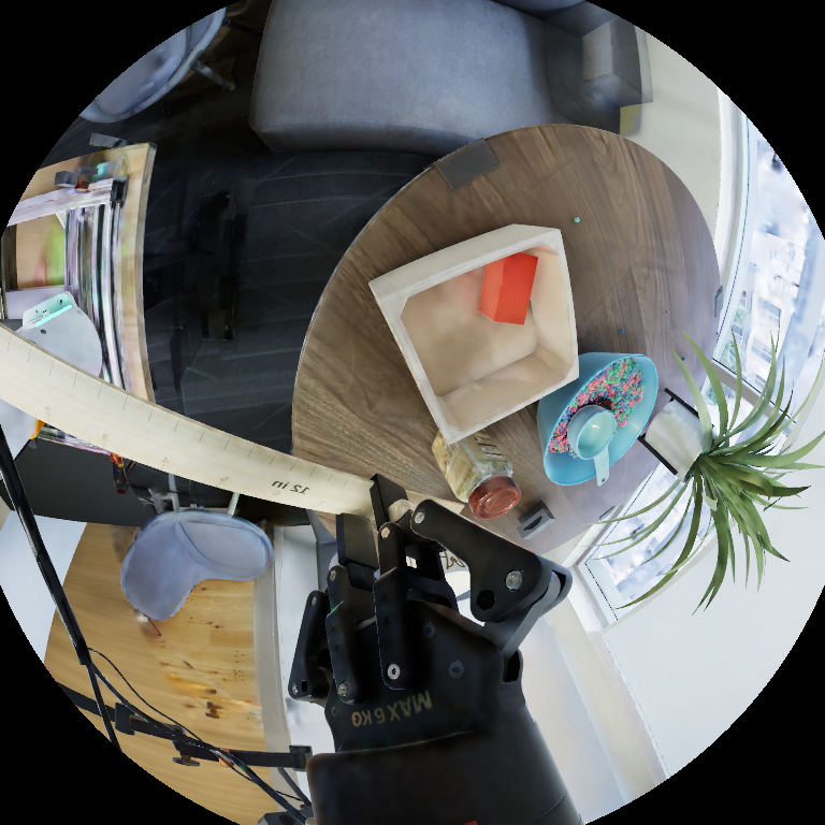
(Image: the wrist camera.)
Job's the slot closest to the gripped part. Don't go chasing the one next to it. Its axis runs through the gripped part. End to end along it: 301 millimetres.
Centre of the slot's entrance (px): [533, 524]
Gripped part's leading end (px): [450, 517]
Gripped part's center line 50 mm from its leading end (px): [412, 511]
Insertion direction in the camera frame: [0.59, 0.35, 0.72]
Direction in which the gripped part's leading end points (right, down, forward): [0.59, 0.35, 0.73]
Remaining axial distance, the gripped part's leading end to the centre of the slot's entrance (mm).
Unclear from nearly end-on: roughly 235 to 284 mm. A look from the side would help.
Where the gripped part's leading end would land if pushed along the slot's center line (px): [532, 527]
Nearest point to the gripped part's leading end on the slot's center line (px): [451, 512]
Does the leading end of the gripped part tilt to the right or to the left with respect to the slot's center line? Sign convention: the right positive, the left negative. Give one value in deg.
-1
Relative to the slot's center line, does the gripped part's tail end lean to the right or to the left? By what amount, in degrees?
Right, 1°
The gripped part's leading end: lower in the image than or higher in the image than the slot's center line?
Lower
